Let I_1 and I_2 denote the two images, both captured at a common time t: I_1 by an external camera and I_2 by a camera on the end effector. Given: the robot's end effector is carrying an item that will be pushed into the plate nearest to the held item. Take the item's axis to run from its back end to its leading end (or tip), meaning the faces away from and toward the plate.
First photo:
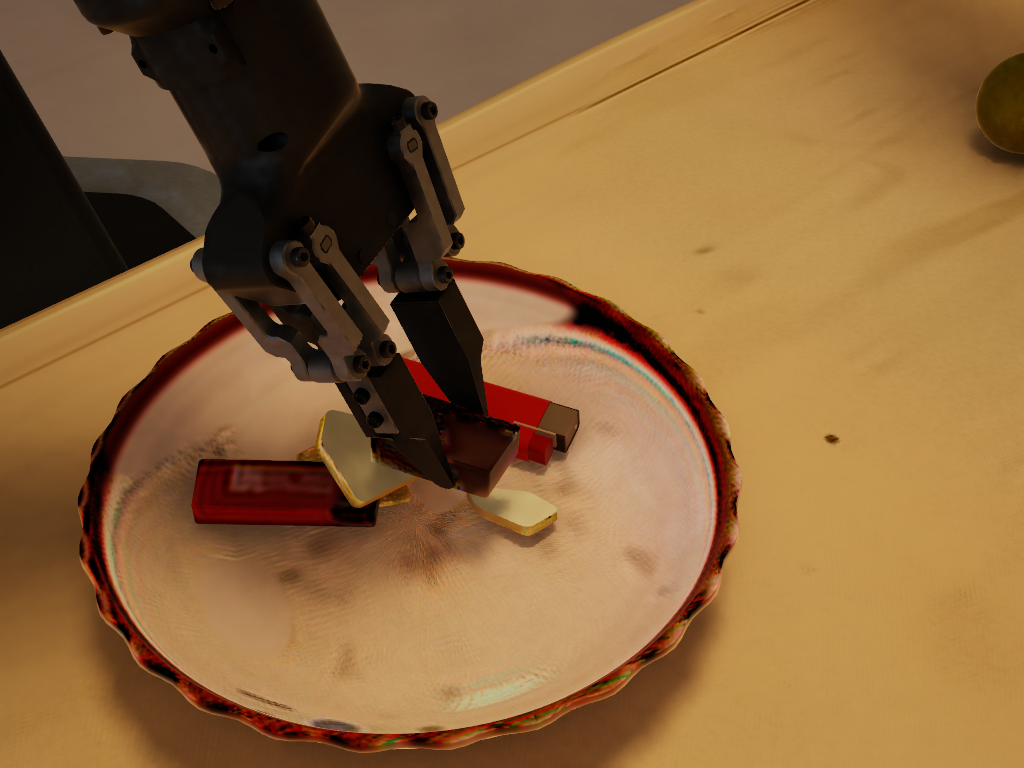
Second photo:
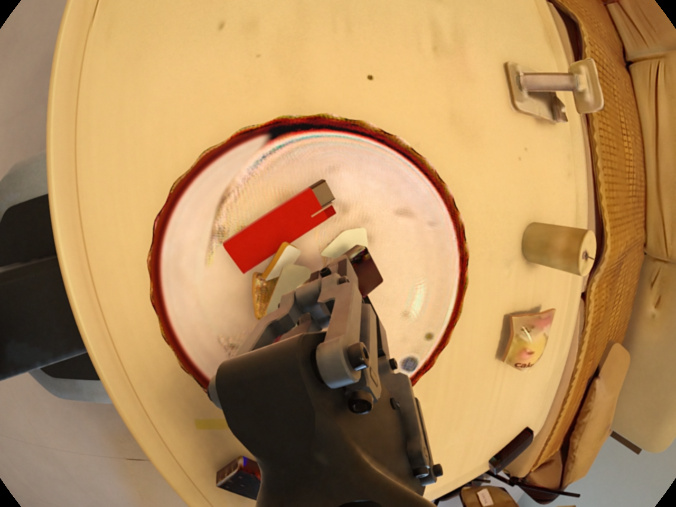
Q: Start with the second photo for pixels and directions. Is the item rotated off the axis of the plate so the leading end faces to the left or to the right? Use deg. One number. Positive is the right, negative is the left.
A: -3
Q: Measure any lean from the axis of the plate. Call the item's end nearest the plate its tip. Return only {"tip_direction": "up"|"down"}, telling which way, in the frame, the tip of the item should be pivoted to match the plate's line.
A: {"tip_direction": "up"}
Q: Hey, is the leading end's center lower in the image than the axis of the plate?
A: No
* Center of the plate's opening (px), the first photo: (412, 463)
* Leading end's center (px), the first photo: (441, 454)
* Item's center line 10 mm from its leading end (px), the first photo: (442, 434)
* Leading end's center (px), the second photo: (338, 283)
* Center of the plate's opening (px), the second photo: (328, 294)
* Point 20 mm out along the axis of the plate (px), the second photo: (337, 305)
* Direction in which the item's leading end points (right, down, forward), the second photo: [-0.32, -0.13, 0.94]
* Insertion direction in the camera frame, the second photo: [-0.26, -0.18, 0.95]
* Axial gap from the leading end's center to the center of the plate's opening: 3.9 mm
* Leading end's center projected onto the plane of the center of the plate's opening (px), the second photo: (337, 281)
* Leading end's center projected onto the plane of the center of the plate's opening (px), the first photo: (441, 462)
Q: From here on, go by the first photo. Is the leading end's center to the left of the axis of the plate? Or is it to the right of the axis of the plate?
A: Right
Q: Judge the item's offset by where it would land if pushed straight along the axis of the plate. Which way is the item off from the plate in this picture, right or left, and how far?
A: Right, 10.1 mm
